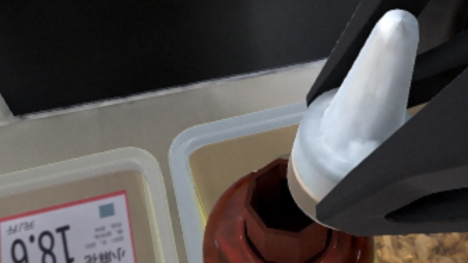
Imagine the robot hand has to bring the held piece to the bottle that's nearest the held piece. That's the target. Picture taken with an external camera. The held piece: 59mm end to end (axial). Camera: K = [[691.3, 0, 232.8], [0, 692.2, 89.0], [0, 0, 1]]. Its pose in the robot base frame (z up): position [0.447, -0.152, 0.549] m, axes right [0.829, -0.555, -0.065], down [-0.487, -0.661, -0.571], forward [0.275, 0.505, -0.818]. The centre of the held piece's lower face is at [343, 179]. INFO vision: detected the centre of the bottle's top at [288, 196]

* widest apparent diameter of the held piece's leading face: 116 px
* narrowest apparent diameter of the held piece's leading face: 97 px
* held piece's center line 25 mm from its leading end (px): [363, 123]
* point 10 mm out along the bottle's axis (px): [288, 178]
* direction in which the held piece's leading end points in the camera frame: [-0.05, 0.58, 0.81]
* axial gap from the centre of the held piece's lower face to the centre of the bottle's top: 4.9 mm
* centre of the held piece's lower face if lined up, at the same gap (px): [288, 187]
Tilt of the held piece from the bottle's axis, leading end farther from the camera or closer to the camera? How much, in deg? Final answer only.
1.7° closer
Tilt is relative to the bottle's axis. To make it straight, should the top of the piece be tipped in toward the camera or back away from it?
It should be tipped 1.7 degrees in toward the camera.
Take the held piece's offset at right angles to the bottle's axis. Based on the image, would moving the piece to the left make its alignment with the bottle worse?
No
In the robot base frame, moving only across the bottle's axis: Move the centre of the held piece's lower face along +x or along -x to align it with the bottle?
-x
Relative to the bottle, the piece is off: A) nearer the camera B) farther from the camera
B
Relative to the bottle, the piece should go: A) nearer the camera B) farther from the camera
A
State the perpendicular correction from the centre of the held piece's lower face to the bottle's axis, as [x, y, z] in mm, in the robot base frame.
[-12.3, 5.9, 0.0]
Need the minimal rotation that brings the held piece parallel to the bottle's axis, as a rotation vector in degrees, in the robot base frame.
[-3, -6, 0]
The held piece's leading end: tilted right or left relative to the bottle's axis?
left
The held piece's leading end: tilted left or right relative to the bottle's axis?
left
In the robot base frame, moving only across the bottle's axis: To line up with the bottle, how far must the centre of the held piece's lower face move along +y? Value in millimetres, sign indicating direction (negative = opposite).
5.9
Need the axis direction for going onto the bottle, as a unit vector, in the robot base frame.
[0.00, 0.00, -1.00]
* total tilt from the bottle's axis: 6.5°
